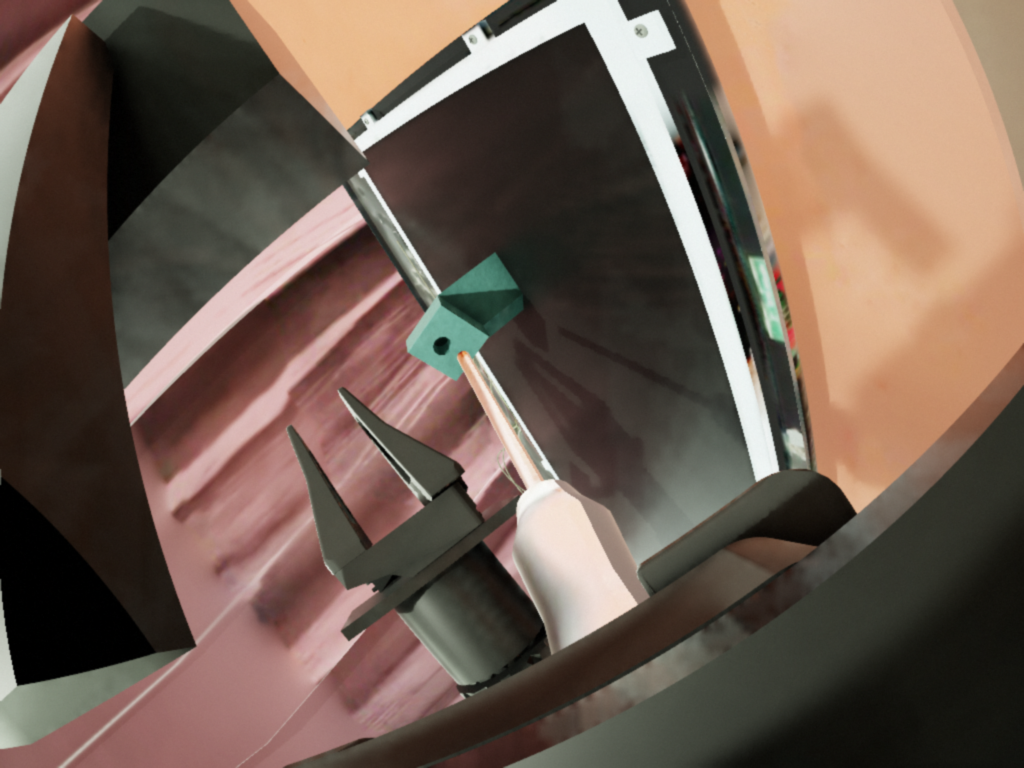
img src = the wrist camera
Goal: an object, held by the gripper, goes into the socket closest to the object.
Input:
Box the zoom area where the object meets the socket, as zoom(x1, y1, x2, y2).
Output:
zoom(410, 310, 510, 410)
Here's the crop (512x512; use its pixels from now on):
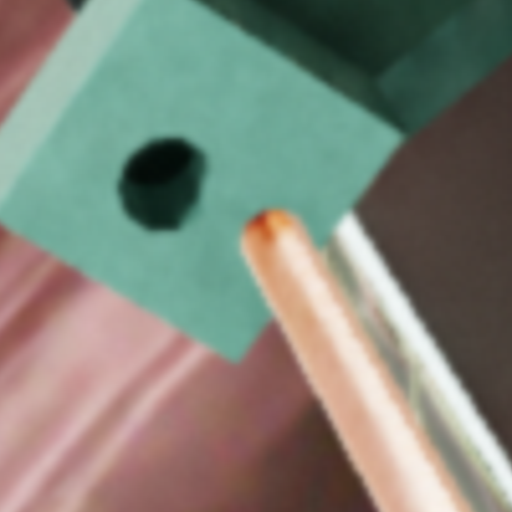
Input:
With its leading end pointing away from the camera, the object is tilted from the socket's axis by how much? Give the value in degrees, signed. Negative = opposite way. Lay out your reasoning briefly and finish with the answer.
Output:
If it were straight, the object would be seen about 23° from end-on
It's seen about 28° from end-on
Its tail end leans 28 - 23 = 5° away from the camera, so its leading end points towards the camera
Answer: -5
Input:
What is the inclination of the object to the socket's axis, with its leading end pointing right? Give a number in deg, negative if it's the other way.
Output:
-2
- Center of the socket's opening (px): (166, 184)
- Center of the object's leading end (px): (272, 238)
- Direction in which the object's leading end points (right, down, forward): [-0.29, -0.47, 0.83]
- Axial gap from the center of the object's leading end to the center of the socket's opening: 21.7 mm
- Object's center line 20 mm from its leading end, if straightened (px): (308, 322)
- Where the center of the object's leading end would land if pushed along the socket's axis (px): (239, 160)
